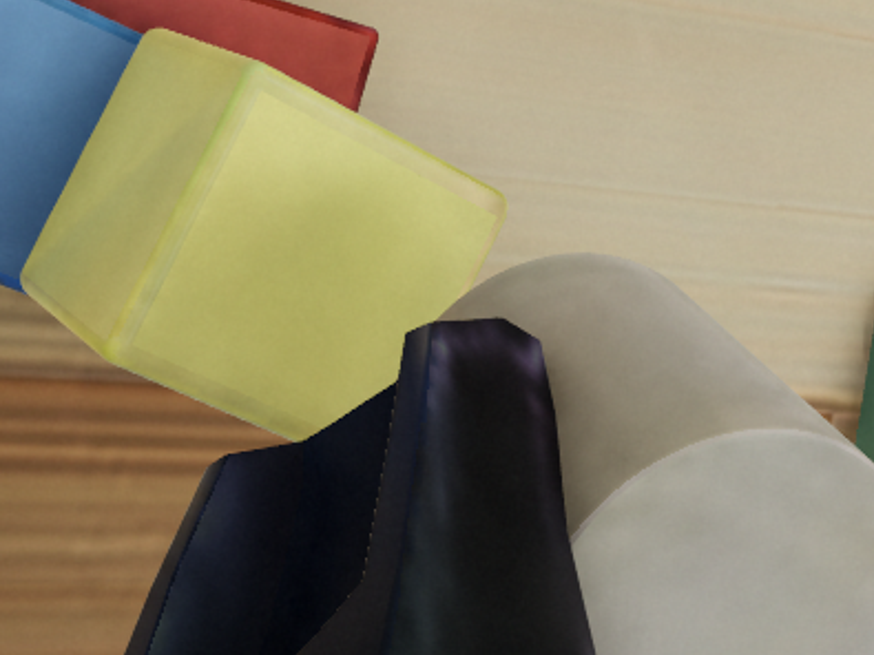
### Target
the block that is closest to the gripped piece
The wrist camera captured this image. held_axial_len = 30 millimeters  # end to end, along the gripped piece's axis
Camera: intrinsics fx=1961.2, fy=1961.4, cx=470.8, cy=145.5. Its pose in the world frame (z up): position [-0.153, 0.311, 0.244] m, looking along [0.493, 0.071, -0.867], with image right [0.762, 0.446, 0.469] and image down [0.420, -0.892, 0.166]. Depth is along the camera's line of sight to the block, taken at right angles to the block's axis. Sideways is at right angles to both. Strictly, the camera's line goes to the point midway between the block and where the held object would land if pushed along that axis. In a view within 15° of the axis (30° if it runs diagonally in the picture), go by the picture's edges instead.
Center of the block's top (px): [322, 278]
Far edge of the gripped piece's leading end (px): [680, 491]
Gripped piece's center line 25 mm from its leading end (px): [695, 588]
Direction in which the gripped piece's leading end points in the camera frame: [-0.34, -0.32, 0.88]
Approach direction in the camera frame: [-0.47, -0.17, 0.87]
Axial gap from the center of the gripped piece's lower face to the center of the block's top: 30 mm
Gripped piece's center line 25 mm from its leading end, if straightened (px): [743, 527]
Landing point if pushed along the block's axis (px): [384, 323]
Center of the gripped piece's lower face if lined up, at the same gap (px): [484, 368]
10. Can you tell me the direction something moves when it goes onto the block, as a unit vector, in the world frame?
[0.00, 0.00, -1.00]
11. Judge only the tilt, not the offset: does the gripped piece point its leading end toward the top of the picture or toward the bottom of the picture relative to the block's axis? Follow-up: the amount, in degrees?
Up, 12°
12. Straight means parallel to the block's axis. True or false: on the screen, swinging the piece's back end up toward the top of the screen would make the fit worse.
False
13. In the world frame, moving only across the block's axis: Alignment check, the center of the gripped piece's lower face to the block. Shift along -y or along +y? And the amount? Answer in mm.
+y, 1 mm
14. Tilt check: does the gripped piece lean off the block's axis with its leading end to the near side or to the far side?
Far side
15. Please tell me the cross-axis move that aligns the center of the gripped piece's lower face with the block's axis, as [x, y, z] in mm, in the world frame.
[-7.8, 1.3, 0.0]
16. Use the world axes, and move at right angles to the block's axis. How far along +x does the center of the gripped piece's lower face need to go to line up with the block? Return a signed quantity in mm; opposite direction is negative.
-8
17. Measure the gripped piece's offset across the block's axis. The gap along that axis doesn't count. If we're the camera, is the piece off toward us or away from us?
away from us
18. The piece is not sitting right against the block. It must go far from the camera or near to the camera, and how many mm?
Near to the camera, by 8 mm.
